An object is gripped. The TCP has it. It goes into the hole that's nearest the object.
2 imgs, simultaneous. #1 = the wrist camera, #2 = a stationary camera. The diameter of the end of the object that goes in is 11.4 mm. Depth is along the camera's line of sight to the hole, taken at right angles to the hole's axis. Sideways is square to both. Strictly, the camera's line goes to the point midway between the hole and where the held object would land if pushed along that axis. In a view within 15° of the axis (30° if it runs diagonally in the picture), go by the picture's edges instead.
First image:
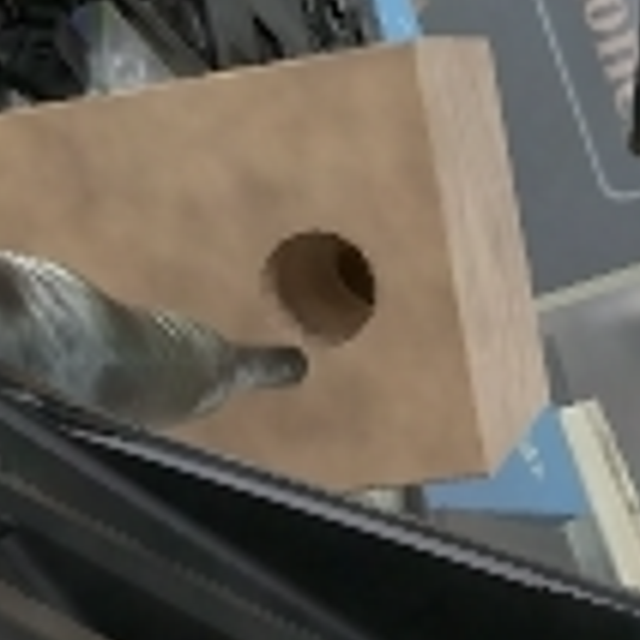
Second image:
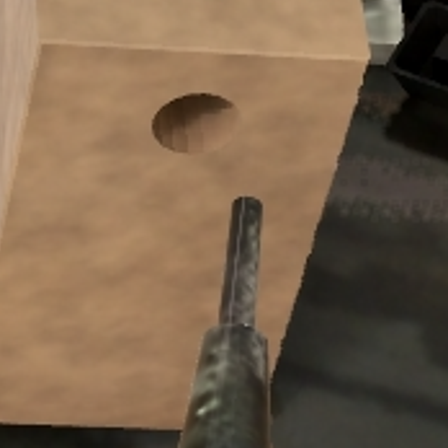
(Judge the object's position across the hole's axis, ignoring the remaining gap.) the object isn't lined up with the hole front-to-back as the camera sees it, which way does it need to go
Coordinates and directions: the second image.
forward, toward the camera

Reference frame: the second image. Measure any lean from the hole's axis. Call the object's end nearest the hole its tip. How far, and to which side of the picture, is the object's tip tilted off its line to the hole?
10° to the right

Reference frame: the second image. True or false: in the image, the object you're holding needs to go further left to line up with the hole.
True

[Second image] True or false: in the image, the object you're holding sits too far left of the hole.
False

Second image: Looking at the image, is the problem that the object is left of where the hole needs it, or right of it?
It's right of it.

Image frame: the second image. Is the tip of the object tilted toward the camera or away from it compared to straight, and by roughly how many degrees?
Toward the camera, 3°

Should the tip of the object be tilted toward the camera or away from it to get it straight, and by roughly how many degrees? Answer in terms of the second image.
Away from the camera, 3°

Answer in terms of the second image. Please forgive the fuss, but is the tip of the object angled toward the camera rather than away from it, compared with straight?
Yes
